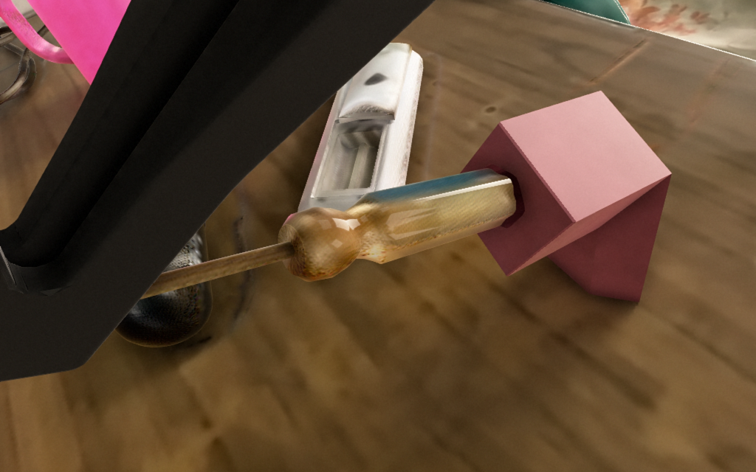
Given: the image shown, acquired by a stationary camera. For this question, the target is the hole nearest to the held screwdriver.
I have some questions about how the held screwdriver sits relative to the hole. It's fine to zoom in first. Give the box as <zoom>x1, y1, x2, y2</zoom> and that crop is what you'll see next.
<zoom>340, 50, 620, 330</zoom>
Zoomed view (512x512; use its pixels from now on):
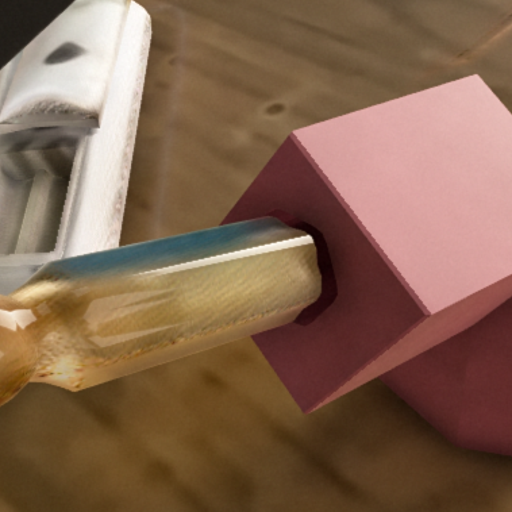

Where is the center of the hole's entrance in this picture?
[289, 268]

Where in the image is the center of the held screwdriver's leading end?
[292, 266]

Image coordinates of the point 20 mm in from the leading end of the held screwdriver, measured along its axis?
[182, 295]

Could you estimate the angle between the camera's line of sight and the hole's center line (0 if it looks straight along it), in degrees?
46

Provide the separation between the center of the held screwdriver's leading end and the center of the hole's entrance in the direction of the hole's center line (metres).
0.001

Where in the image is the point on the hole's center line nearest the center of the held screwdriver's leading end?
[281, 271]

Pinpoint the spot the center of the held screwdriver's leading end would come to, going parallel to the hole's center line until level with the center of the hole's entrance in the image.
[300, 263]

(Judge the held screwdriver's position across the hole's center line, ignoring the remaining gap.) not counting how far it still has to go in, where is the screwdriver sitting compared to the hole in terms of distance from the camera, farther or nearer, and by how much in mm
nearer, 2 mm

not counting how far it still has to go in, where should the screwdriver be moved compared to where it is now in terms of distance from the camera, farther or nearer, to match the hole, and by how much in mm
farther, 2 mm

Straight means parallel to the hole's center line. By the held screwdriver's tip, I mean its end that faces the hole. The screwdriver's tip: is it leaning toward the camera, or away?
away

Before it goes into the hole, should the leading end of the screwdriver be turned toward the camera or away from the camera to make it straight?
toward
